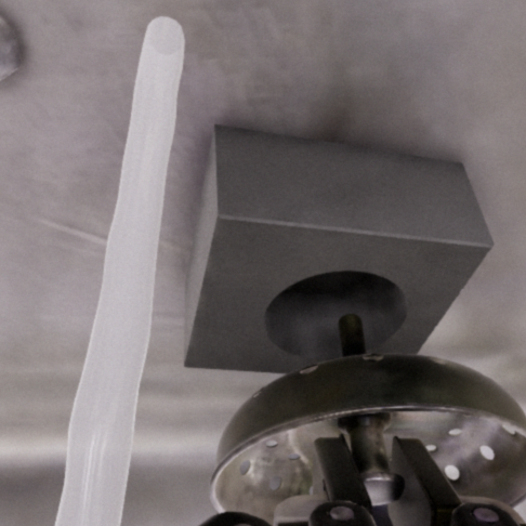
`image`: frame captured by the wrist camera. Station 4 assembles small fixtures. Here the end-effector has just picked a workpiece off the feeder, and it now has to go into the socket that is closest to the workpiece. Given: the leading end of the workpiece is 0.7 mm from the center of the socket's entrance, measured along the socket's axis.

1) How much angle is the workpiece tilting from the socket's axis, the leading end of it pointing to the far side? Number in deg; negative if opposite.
1

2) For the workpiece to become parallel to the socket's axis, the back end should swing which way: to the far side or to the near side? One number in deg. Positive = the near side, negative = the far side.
-1

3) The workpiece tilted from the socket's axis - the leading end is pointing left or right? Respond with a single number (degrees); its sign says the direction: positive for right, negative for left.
2

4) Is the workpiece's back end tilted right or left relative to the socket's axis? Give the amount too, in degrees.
left, 2°
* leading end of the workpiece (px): (349, 319)
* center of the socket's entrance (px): (335, 318)
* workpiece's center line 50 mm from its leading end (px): (373, 483)
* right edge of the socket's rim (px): (407, 306)
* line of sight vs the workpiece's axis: 53°
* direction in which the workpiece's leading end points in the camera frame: [-0.02, -0.78, 0.62]
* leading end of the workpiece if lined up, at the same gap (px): (335, 320)
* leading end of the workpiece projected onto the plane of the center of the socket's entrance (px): (349, 317)
